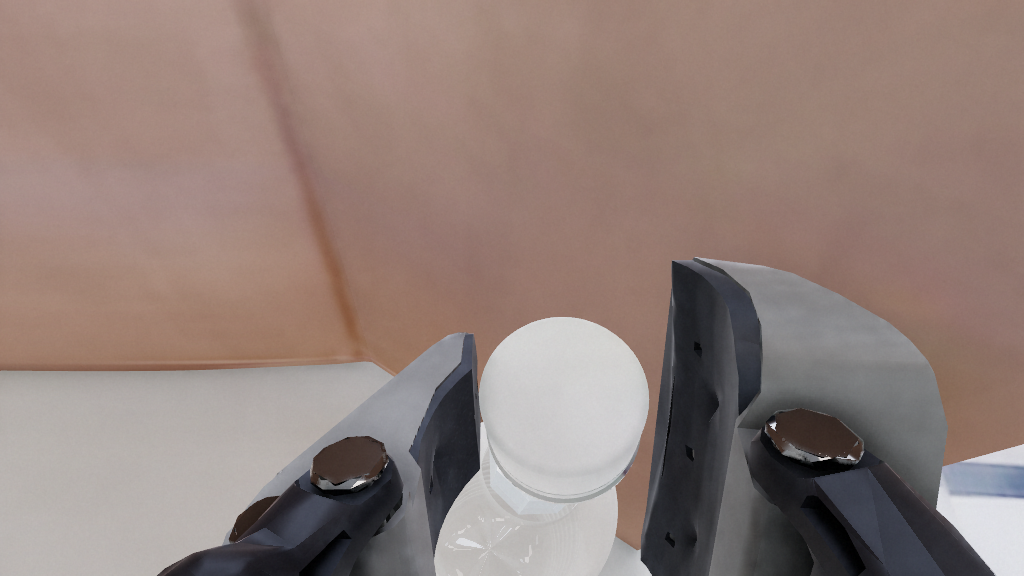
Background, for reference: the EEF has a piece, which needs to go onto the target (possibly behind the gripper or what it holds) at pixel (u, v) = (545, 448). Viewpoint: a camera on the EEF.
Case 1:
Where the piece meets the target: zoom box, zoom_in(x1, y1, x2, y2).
zoom_in(410, 300, 660, 550)
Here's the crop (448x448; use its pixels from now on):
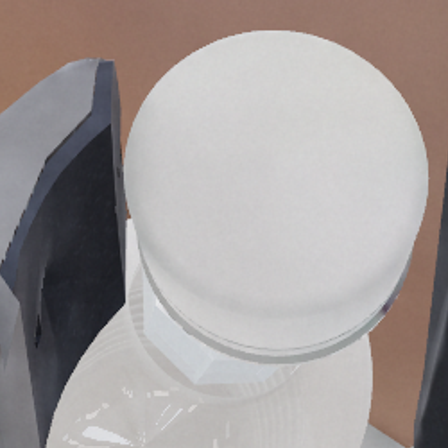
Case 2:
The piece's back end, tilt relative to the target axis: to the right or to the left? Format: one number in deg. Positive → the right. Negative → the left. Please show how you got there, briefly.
Leading end at (273, 221)
20 mm back along its center line: (271, 158)
If it were straight, that would be at (312, 159)
The difference has a component of 39.5 px to the left
At about 9.78 px/mm, that's 39.5 / 9.78 = 4.0 mm
Its back end leans asin(4.0 / 20) = 12° that way, so its leading end points to the right
Final answer: -12
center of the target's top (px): (243, 265)
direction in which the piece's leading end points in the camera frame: [0.09, 0.54, 0.84]
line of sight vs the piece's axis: 18°
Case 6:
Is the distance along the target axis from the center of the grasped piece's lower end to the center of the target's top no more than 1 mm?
no
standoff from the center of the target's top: 19.2 mm
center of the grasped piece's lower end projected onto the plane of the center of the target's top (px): (245, 266)
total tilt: 12°
